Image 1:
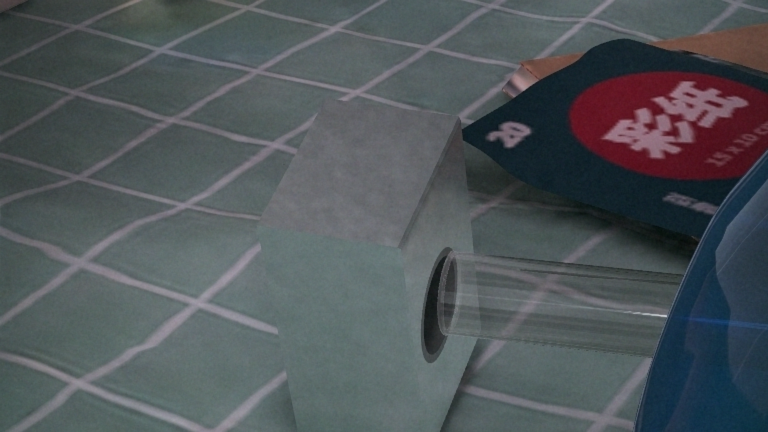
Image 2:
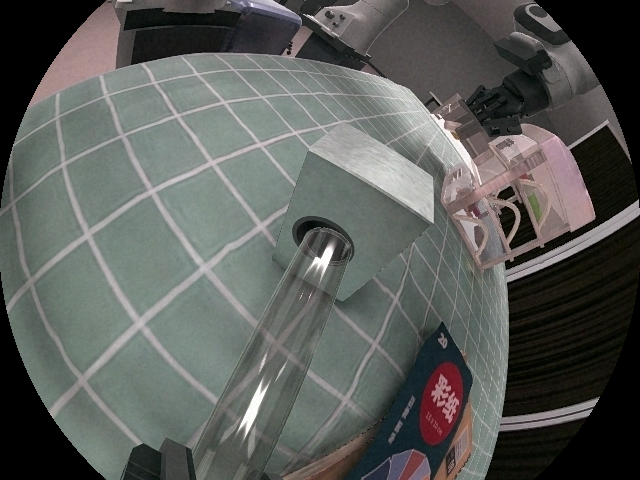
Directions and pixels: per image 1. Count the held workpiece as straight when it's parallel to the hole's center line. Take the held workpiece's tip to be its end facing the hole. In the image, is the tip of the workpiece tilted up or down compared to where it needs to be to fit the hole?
down
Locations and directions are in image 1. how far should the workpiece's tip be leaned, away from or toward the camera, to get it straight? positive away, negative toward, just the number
+2°
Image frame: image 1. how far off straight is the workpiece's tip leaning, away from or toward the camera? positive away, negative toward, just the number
-2°
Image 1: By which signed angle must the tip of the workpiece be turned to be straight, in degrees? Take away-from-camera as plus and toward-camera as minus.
+2°
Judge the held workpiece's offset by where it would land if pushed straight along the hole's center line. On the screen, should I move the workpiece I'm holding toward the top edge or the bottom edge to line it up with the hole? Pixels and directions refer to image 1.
bottom
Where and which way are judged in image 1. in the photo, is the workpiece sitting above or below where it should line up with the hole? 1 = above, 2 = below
1
